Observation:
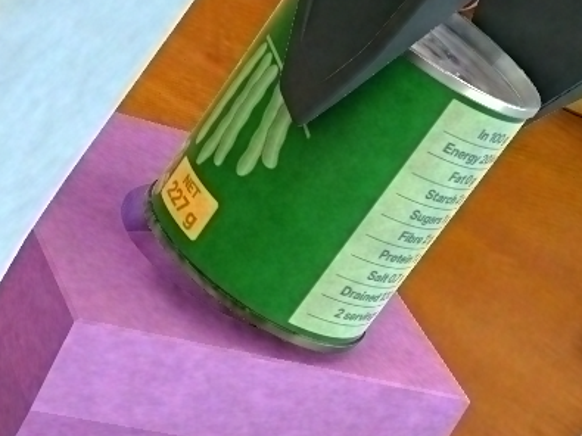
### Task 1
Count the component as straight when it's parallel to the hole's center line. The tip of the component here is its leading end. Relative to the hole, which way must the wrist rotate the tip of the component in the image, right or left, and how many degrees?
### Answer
Right, 7 degrees
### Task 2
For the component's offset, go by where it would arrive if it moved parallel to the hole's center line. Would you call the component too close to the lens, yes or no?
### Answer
Yes
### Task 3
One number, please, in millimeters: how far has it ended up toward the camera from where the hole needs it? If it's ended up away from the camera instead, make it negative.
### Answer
+14.0 mm
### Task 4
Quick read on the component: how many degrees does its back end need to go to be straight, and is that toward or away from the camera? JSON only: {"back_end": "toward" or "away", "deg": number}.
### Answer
{"back_end": "toward", "deg": 3}
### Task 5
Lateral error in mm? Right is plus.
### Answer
4.0 mm
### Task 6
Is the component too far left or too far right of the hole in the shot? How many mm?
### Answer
Right, 4.0 mm
